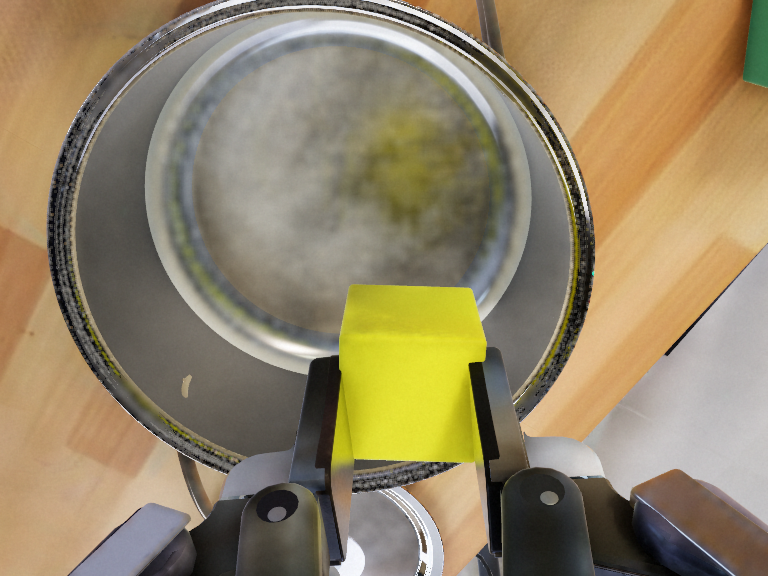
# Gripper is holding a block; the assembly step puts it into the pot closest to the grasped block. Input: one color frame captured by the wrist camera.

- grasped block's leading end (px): (408, 340)
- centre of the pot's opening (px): (322, 278)
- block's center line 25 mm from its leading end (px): (409, 392)
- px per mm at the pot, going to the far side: 3.8
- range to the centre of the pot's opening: 16.4 cm
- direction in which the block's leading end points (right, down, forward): [0.02, -0.37, 0.93]
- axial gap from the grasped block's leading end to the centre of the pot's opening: 3.4 mm
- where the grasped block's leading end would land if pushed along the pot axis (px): (408, 333)
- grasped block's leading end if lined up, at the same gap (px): (320, 284)
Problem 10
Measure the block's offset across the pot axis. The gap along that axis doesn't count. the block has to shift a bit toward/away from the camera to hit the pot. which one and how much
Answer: toward, 12.7 mm
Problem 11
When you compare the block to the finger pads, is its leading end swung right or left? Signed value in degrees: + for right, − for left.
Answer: 0
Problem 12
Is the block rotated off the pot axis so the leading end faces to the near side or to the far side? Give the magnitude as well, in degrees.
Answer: far side, 3 degrees
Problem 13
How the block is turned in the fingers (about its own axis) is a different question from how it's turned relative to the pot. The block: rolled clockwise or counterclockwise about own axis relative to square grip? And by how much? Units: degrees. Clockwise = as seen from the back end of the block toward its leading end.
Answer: clockwise, 7 degrees
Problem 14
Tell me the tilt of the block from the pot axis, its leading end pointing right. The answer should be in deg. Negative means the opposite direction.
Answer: 1
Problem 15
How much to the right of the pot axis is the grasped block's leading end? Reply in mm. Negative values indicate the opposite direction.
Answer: 22.1
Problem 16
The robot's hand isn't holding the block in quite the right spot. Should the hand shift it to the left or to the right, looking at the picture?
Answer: It should shift it to the left.
